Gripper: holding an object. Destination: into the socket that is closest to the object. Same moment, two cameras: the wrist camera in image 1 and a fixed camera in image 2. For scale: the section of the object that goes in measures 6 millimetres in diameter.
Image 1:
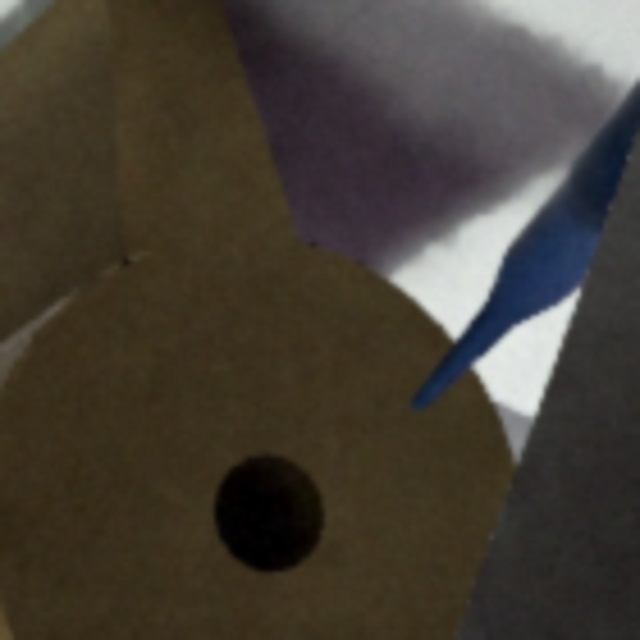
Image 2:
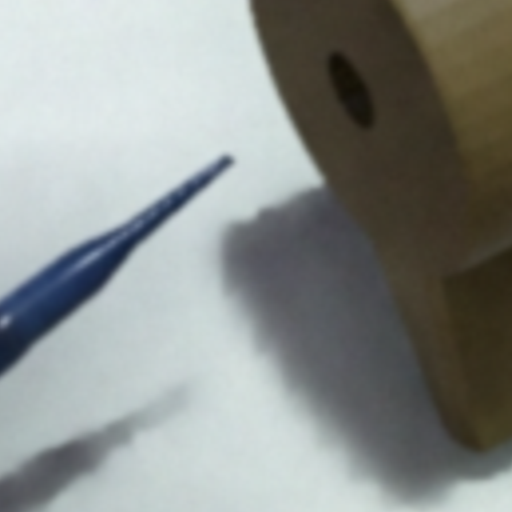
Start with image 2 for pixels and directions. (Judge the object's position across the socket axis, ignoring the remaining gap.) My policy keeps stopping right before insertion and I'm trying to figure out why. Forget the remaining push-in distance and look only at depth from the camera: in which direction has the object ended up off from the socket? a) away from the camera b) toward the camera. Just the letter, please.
a
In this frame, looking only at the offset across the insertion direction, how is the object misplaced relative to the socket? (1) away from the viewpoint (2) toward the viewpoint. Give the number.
1
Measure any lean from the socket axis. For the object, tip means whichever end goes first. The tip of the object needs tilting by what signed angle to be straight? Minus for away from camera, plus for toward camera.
-7°
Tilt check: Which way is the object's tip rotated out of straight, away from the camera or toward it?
The tip is rotated 7° toward the camera.
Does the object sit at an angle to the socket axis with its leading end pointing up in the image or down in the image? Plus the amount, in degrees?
11° up
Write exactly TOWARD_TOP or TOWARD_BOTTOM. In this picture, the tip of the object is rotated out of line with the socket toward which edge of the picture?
TOWARD_TOP
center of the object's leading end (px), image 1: (418, 404)
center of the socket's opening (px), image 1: (269, 513)
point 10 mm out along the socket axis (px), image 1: (340, 476)
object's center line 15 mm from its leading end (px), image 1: (525, 286)
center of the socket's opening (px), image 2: (350, 90)
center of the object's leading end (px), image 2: (230, 158)
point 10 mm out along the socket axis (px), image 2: (255, 137)
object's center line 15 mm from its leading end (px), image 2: (102, 257)
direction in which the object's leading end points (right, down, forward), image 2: [0.79, -0.61, 0.05]
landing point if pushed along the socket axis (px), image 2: (330, 109)
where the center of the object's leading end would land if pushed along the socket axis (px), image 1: (341, 445)
